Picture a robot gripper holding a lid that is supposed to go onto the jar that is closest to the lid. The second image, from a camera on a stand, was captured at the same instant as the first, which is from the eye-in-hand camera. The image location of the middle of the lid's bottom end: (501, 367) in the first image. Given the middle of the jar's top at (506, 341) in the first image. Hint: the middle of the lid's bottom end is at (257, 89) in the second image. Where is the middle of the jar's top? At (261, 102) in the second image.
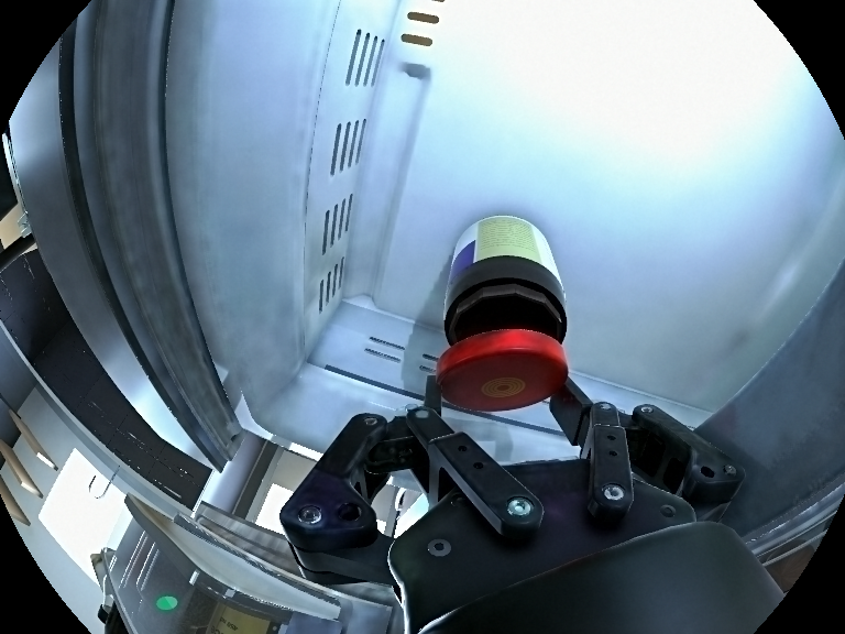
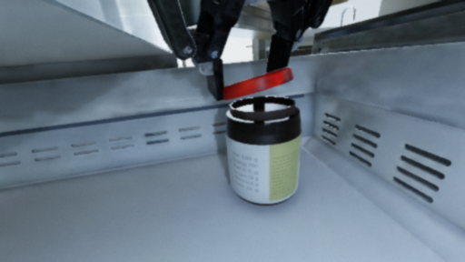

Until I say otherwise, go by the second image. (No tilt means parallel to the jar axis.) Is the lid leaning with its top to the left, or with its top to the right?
Top to the left
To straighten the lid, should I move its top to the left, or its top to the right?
Top to the right
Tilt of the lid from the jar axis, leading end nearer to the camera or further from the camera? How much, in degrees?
nearer, 5°
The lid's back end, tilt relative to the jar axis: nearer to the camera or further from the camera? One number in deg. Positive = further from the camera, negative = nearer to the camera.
5
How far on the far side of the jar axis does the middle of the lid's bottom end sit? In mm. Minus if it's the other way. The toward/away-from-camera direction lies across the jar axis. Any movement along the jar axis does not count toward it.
8
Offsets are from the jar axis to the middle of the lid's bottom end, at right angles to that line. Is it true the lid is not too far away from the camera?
No
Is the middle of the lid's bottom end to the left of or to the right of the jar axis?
left
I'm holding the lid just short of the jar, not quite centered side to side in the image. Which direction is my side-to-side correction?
Rightward.
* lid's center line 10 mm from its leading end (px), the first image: (503, 386)
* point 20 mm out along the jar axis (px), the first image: (506, 371)
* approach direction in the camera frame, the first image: [0.19, -0.62, 0.76]
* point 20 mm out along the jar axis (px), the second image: (261, 78)
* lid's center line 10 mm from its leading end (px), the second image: (254, 78)
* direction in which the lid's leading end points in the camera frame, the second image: [0.29, 0.93, 0.24]
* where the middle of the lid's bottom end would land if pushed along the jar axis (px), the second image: (257, 100)
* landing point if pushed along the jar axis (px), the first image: (501, 353)
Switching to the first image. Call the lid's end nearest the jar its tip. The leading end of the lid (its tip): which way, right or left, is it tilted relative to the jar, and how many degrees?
Left, 6°
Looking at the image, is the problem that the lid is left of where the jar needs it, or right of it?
It's left of it.
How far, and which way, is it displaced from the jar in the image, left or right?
2 mm left
